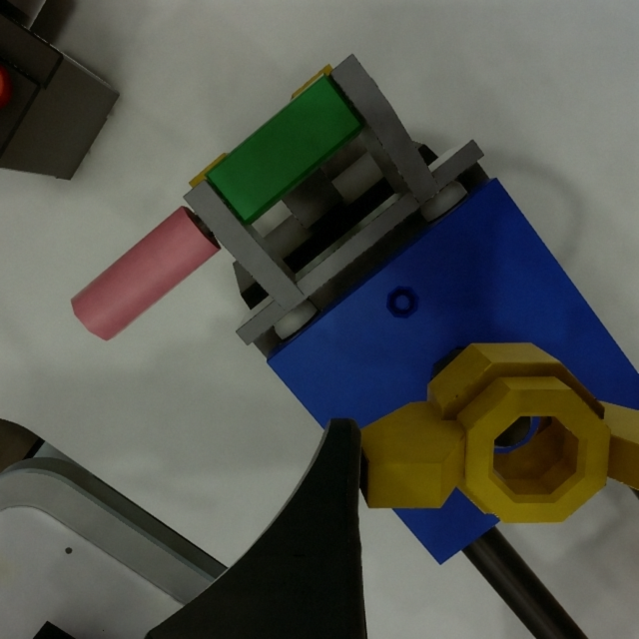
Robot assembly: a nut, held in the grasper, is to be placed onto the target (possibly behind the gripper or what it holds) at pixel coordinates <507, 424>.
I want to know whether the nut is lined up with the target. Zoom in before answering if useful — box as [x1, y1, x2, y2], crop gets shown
[360, 290, 590, 520]
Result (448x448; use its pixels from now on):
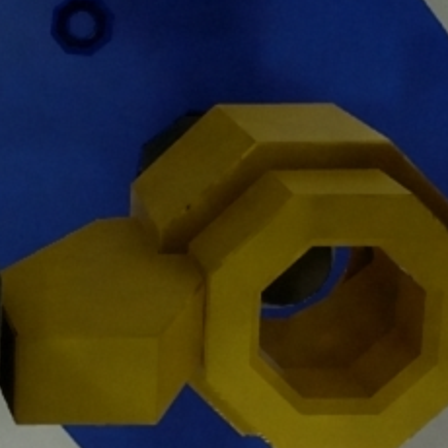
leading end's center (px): (265, 235)
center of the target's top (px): (286, 262)
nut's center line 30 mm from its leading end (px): (357, 341)
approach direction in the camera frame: [-0.03, -0.18, 0.98]
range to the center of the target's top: 15.3 cm
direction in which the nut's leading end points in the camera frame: [0.01, -0.19, 0.98]
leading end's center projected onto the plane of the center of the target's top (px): (255, 225)
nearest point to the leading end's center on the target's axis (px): (297, 273)
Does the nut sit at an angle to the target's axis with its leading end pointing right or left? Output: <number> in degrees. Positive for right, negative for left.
+2
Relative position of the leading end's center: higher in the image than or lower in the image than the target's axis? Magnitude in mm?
higher, 5 mm
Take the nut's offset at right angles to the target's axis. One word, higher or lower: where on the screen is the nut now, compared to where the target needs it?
higher
